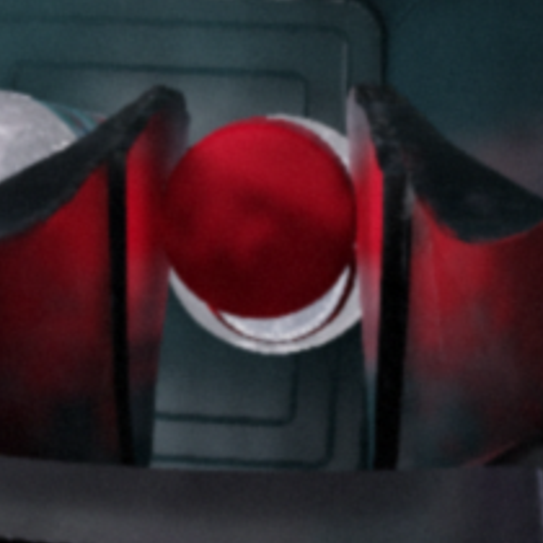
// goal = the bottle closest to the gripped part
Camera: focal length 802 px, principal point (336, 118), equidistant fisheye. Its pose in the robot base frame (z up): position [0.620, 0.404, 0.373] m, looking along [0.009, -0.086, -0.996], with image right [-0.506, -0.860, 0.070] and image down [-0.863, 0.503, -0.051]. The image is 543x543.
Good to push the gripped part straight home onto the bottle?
Not yet. Swing the gripped part's back end 4 deg to the right and 6 deg toward the top of the picture, pivoting on its leading end. Shift the gripped part 0.2 cm to the right and 1.2 cm toward the bottom of the picture. Then guide it straight on.
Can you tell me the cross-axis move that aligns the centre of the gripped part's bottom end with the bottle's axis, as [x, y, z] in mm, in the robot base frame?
[-11.0, 4.3, 0.0]
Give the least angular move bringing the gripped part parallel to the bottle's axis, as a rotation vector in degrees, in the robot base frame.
[7, 4, 0]
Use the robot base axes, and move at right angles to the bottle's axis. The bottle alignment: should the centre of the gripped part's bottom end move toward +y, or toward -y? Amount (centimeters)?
+y, 0.4 cm
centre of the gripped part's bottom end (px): (263, 210)
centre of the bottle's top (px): (275, 274)
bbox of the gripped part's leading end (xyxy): [171, 116, 357, 300]
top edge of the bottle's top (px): (275, 203)
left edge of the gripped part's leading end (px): (171, 208)
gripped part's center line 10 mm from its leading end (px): (258, 221)
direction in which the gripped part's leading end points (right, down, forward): [0.00, -0.06, 1.00]
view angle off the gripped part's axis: 11 deg
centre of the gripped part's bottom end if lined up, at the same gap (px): (275, 278)
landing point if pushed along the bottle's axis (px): (264, 208)
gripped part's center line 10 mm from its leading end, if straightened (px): (262, 214)
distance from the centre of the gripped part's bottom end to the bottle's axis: 1.2 cm
